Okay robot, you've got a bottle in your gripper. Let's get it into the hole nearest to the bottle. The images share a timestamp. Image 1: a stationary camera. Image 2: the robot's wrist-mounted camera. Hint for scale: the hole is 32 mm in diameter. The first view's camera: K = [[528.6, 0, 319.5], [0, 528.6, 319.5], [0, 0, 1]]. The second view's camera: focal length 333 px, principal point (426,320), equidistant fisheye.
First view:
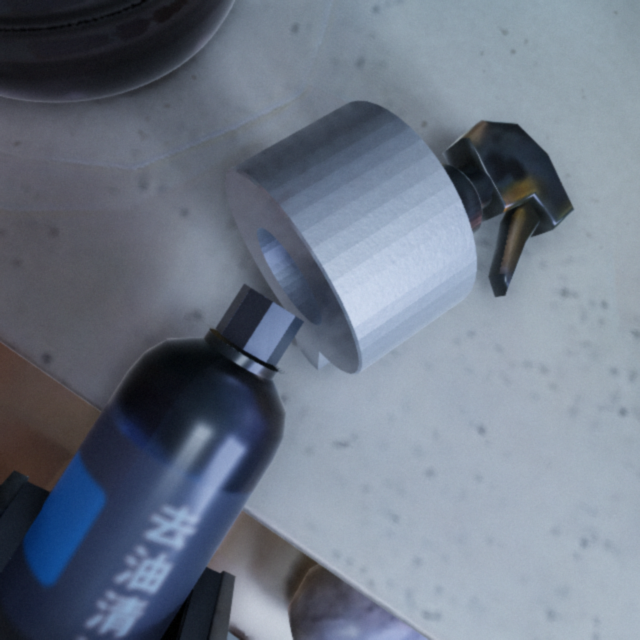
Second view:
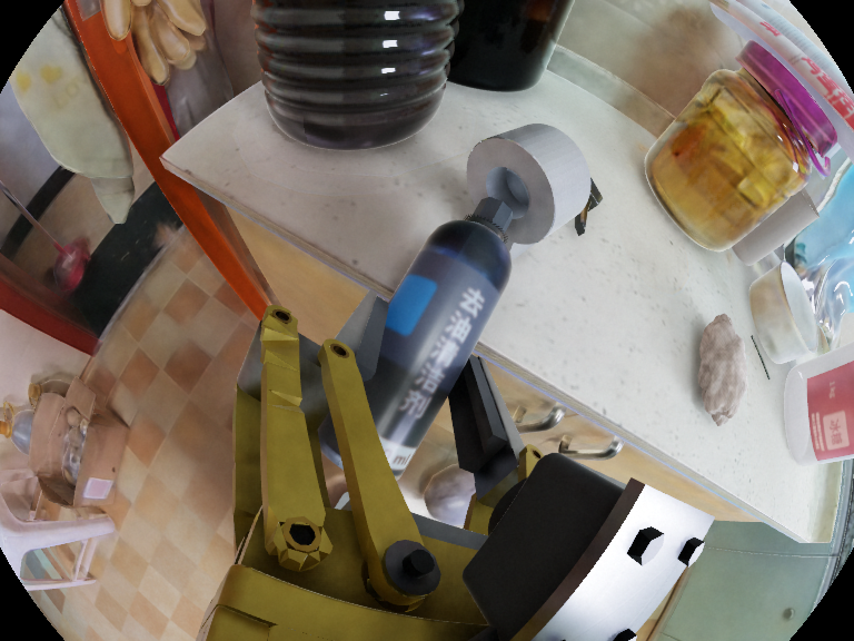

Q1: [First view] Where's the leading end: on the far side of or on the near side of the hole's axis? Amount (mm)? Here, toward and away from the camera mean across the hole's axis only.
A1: 8.5 mm to the far side
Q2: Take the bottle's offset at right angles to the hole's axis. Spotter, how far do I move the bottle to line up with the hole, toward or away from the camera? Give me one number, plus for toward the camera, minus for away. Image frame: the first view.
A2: +8.5 mm
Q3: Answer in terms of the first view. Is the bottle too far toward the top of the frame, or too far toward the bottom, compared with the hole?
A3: Too far toward the bottom
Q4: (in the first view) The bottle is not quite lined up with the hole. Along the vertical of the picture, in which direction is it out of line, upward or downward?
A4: Downward
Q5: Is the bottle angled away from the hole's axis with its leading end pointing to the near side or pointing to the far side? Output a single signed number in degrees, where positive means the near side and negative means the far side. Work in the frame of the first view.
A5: 10
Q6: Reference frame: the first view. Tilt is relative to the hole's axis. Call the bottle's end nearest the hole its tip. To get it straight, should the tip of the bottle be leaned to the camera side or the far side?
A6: Lean it 10° to the far side.
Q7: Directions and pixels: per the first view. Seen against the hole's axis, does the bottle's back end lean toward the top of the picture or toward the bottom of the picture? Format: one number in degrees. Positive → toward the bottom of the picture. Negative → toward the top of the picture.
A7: 25
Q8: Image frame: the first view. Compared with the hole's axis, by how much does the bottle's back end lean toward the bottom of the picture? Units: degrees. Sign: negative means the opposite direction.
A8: 25
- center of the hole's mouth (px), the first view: (288,277)
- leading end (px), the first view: (274,302)
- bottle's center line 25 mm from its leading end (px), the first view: (228,374)
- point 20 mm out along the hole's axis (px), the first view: (228,315)
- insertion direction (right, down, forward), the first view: [0.81, -0.54, 0.22]
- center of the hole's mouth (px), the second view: (506,193)
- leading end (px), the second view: (497,208)
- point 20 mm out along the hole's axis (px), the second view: (482,206)
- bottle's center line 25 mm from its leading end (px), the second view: (477,242)
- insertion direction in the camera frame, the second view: [0.77, -0.55, 0.33]
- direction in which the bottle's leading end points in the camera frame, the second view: [0.49, -0.86, 0.14]
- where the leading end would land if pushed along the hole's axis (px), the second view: (503,205)
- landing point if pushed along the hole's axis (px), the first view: (290,292)
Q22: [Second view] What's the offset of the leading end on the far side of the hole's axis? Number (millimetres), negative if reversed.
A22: 7.7
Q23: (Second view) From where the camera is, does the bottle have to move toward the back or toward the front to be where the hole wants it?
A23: front
